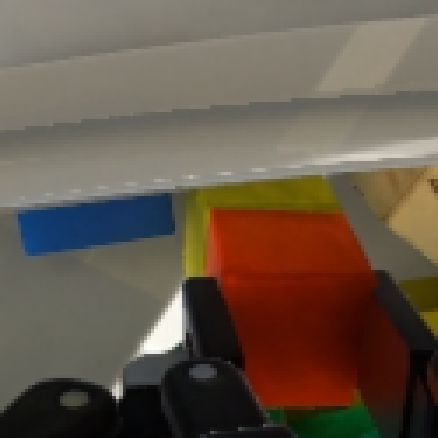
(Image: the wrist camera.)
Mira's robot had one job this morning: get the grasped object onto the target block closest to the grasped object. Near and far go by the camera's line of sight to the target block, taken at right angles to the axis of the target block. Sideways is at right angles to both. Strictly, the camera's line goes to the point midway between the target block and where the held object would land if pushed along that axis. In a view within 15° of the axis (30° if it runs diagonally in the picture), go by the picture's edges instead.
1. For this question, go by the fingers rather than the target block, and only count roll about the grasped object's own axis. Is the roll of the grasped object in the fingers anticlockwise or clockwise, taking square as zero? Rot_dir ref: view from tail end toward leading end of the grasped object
Clockwise

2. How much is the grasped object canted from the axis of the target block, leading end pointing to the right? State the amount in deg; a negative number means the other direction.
1

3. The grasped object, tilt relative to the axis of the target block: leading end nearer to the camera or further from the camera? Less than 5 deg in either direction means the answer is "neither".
neither

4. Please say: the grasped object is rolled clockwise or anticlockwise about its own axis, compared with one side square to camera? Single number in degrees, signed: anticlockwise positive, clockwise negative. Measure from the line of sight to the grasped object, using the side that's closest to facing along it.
-24

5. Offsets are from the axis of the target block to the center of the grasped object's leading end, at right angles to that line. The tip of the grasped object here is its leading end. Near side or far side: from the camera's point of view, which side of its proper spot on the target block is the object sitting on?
Near side

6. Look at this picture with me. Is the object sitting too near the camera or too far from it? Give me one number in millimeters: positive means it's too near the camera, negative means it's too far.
+2.2 mm
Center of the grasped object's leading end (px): [270, 272]
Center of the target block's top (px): [271, 271]
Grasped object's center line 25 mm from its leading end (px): [294, 337]
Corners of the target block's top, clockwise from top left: [203, 209], [346, 207], [331, 326], [198, 331]
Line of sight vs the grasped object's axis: 31 deg
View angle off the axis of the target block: 31 deg
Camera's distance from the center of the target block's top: 19.6 cm
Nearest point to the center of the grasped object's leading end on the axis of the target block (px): [275, 280]
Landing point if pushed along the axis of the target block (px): [266, 263]
